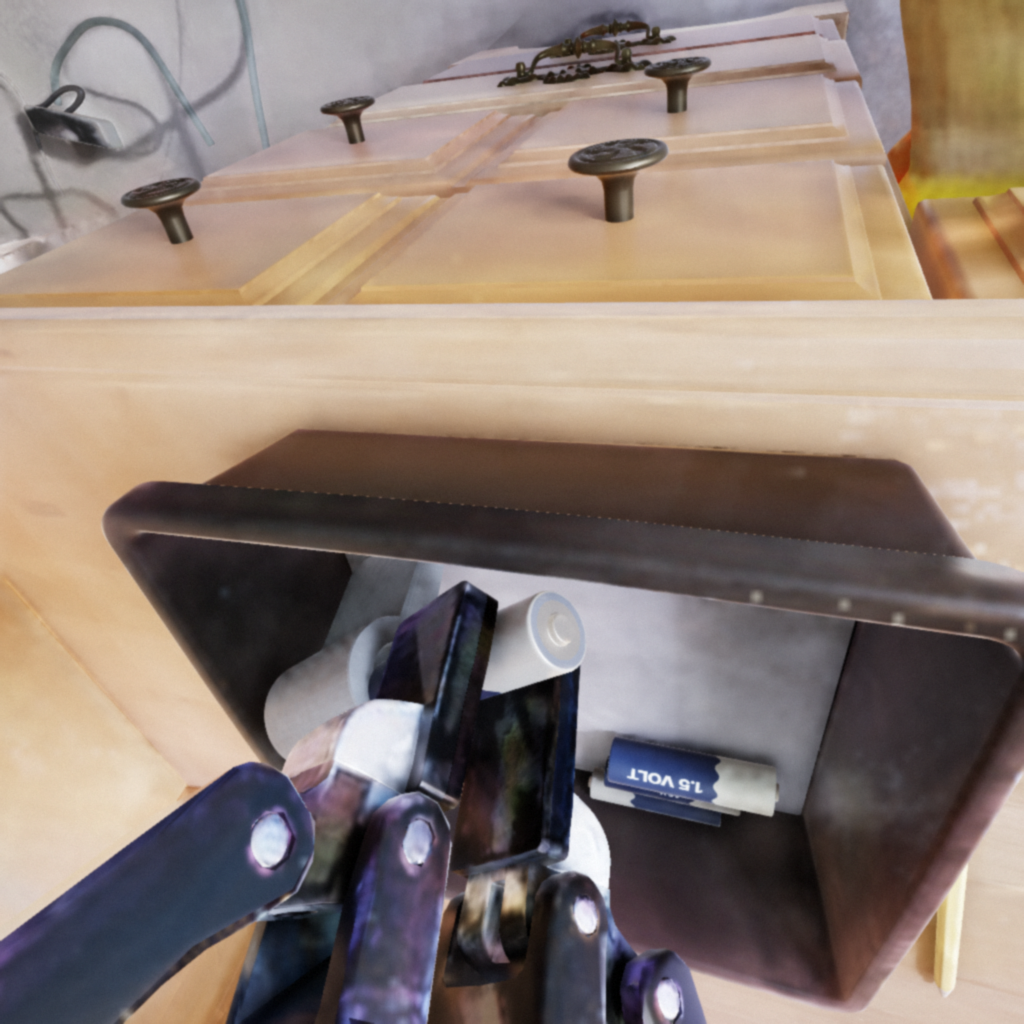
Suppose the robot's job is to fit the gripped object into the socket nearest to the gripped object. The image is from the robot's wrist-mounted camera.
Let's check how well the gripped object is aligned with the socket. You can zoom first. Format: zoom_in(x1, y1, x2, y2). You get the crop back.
zoom_in(280, 530, 580, 830)
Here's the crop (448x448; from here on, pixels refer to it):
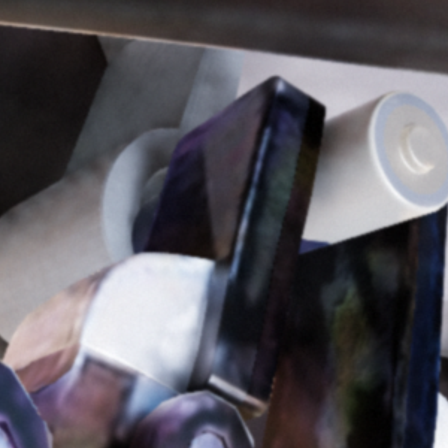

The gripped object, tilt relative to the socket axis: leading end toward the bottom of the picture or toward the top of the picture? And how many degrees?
Up, 1 deg

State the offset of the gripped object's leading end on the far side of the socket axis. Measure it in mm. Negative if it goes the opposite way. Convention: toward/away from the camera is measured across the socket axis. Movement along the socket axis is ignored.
-4

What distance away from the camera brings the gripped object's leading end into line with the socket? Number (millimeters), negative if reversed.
4

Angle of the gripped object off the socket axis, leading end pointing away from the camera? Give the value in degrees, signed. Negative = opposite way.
0
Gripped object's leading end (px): [172, 241]
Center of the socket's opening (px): [184, 215]
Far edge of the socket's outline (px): [221, 199]
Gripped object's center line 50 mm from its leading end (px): [421, 147]
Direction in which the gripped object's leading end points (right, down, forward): [-0.67, 0.38, 0.64]

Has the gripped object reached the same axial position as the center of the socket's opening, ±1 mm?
Yes
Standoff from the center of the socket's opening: 1 mm
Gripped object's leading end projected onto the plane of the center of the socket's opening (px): [169, 242]
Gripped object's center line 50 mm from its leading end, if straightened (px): [417, 137]
